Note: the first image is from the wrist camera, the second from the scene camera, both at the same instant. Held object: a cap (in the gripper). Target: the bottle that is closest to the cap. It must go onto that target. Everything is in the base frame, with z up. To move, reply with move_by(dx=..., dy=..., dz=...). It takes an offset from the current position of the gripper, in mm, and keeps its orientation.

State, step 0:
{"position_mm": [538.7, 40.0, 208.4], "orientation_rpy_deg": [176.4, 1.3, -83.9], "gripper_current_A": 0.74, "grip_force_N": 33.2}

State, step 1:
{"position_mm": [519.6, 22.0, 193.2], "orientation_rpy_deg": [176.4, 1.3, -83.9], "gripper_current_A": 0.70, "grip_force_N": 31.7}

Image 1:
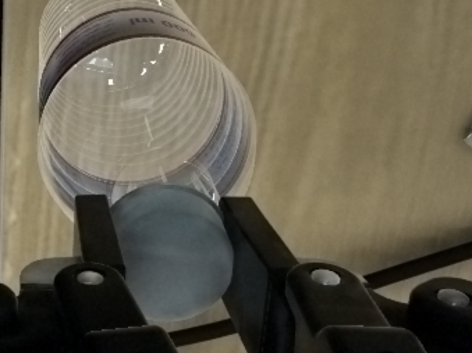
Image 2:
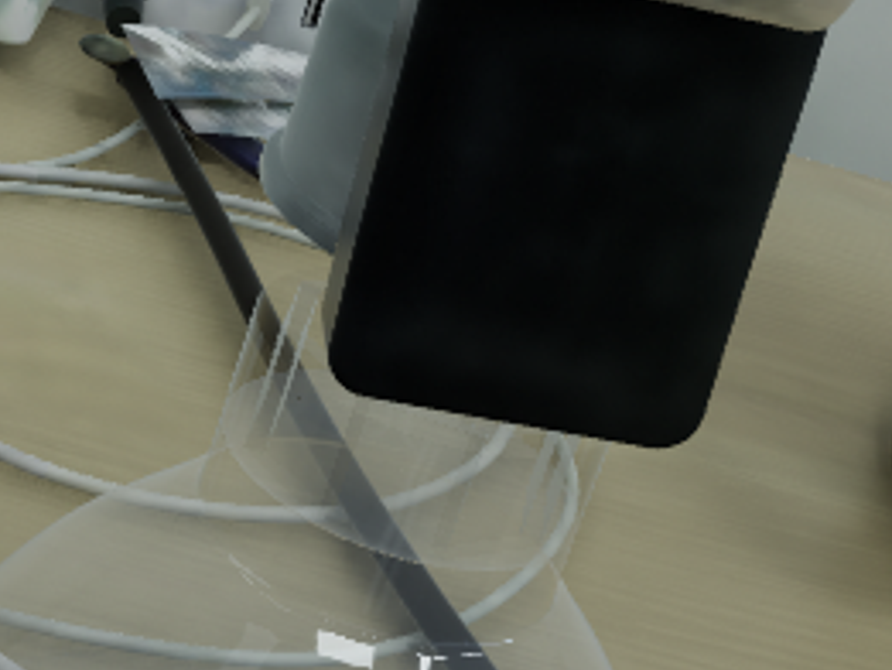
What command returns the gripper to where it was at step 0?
move_by(dx=19.1, dy=18.0, dz=15.2)
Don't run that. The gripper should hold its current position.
move_by(dx=0.0, dy=0.0, dz=0.0)
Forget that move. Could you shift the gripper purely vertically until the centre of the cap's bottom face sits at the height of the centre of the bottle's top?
move_by(dx=0.0, dy=0.0, dz=-10.5)
